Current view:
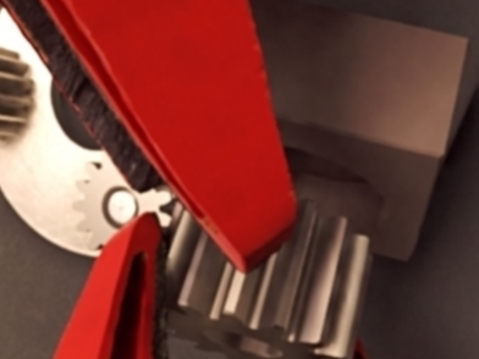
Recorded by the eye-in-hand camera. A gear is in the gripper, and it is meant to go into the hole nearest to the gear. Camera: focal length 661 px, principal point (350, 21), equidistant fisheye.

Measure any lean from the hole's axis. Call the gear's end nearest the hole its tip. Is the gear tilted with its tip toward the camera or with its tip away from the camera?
It's tilted 3.6° with its tip away from the camera.

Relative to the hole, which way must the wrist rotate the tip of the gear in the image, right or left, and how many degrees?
Right, 3.4 degrees

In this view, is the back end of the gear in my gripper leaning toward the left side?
No

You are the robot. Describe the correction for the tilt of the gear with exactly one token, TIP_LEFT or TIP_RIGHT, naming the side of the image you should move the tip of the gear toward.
TIP_RIGHT

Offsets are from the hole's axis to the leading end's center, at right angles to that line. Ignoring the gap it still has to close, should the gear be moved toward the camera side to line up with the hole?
No
